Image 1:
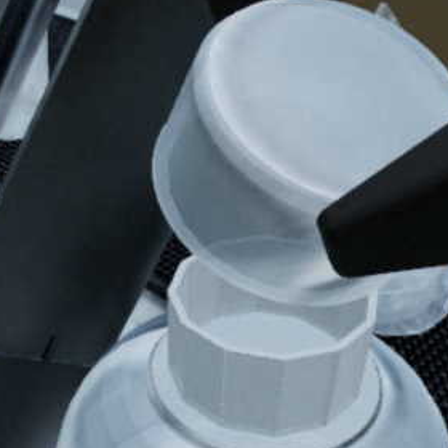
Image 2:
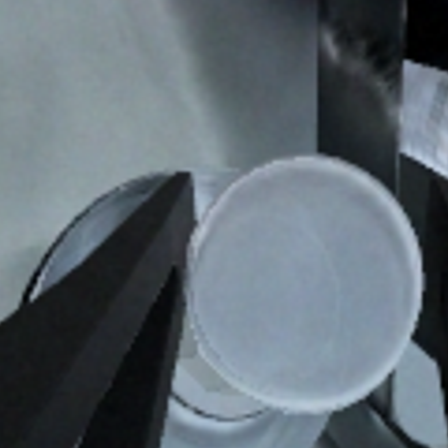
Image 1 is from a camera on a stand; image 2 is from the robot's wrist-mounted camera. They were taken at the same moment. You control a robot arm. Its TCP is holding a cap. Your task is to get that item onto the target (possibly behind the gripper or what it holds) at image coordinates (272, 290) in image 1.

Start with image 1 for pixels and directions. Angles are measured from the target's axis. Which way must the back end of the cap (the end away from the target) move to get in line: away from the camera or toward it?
Away from the camera

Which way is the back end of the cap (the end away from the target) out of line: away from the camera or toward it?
Toward it

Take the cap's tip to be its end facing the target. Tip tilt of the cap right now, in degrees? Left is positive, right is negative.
+16°

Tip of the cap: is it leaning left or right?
Left.
